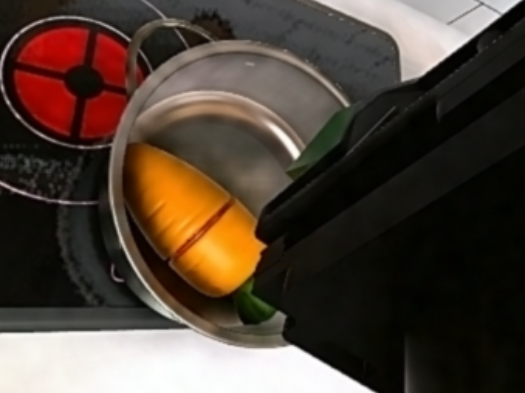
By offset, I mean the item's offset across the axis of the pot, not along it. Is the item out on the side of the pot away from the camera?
Yes
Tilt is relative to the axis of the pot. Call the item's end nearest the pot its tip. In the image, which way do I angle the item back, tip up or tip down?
Tip down
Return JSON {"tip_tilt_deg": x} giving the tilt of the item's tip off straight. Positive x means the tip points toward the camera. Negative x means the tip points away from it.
{"tip_tilt_deg": -5}
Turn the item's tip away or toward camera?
toward
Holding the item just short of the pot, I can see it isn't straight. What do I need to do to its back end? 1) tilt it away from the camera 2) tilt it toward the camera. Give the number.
1
